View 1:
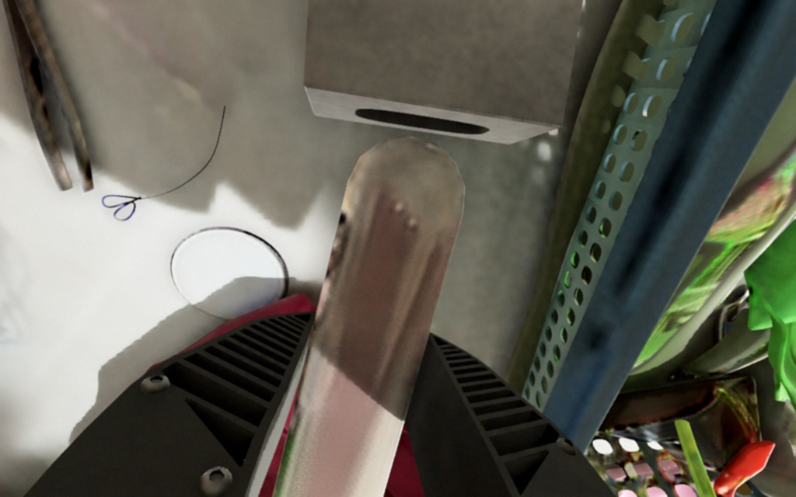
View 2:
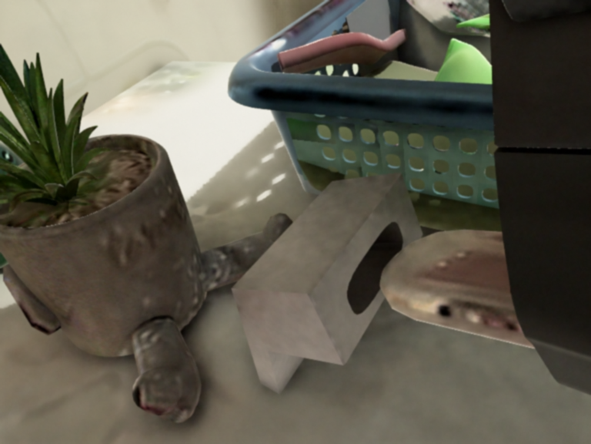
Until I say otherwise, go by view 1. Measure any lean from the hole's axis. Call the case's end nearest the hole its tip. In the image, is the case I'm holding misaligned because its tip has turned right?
Yes
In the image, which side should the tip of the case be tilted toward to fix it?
Left
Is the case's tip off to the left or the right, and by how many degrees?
The right, 9°
